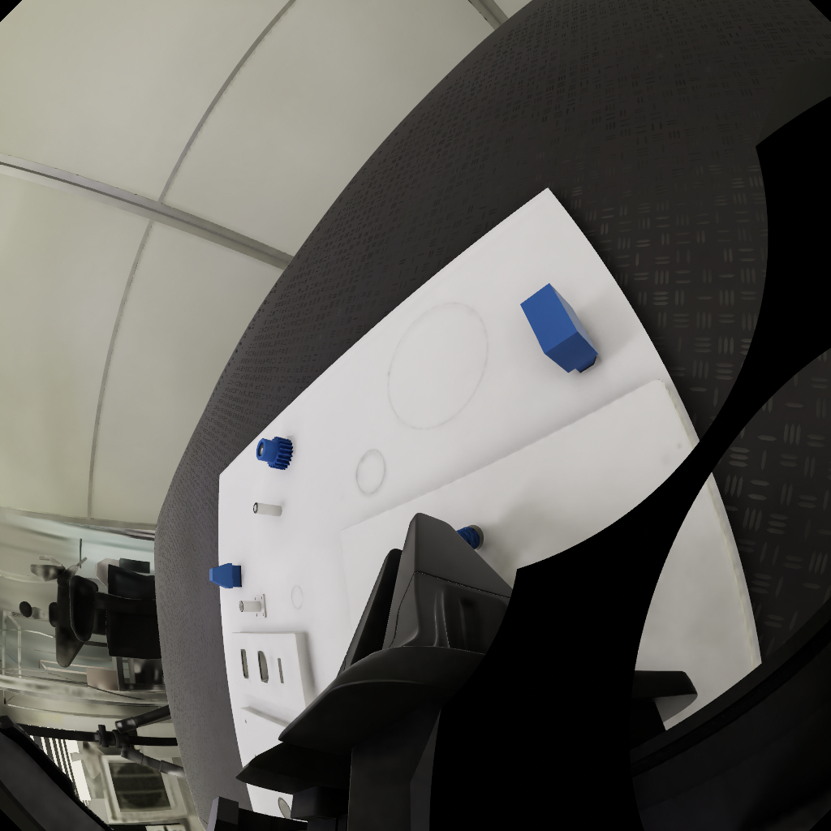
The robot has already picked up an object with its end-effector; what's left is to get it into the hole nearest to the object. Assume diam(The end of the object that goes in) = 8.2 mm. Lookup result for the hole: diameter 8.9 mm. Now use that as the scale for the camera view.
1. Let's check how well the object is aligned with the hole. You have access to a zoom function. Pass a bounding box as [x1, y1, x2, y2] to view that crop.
[420, 490, 520, 590]
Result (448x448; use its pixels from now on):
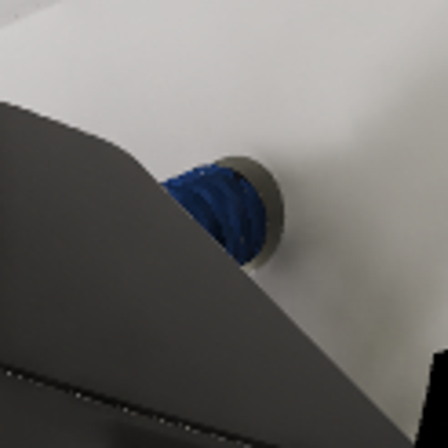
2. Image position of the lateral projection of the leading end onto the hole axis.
(219, 216)
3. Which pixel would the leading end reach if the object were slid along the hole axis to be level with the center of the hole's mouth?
(232, 216)
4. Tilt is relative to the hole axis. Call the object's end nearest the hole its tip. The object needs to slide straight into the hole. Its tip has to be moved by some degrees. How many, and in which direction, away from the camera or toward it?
7 degrees, toward the camera.
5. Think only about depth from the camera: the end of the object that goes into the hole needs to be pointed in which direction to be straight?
Toward the camera
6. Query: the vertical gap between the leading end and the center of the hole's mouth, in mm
2
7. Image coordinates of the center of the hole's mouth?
(233, 216)
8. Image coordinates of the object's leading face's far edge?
(171, 217)
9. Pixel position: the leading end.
(219, 216)
